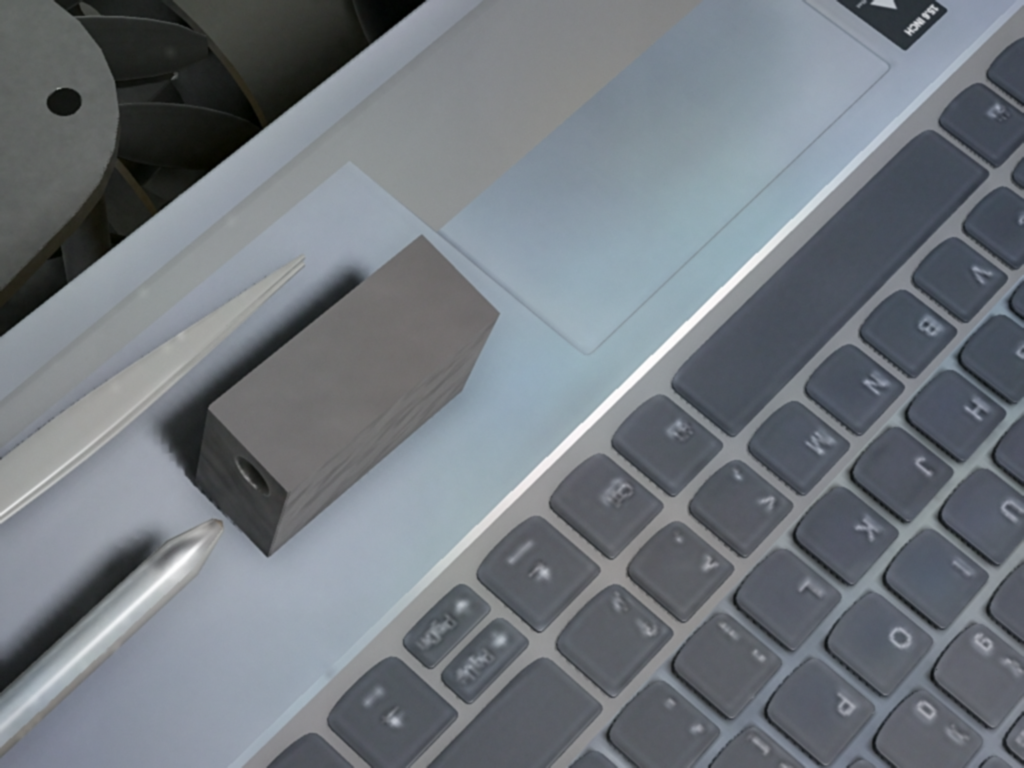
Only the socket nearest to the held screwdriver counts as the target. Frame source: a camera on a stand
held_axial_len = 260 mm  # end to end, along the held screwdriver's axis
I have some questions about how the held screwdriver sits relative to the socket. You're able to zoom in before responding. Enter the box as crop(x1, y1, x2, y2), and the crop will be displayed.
crop(20, 290, 360, 630)
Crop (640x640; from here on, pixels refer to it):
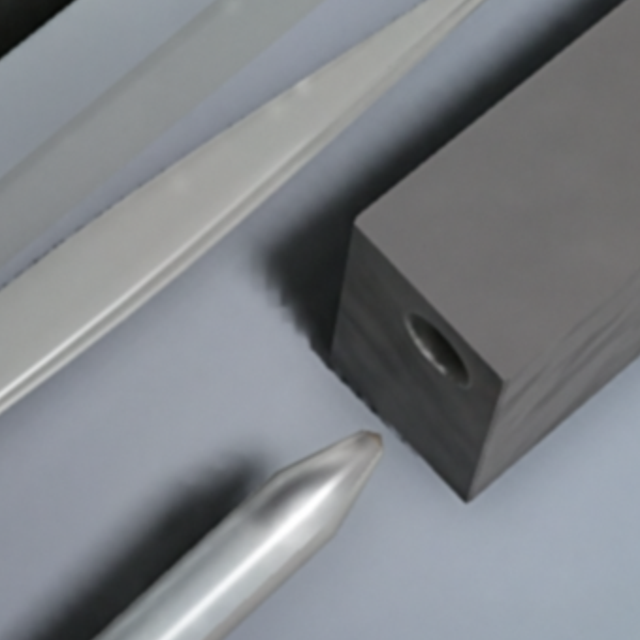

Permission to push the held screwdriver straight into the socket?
Not yet. Tilt the held screwdriver's rear end 3 deg up in the image and 10 deg closer to the camera, pivoting on its leading end. Shift the held screwdriver 2.7 mm up in the image and 9.8 mm farther from the camera. Then guide it straight in.
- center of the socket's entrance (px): [436, 349]
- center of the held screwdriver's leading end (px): [381, 434]
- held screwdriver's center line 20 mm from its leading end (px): [212, 589]
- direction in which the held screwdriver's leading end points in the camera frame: [0.71, -0.67, 0.23]
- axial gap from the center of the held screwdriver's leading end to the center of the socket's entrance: 11.8 mm
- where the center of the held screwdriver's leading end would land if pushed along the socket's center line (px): [479, 351]
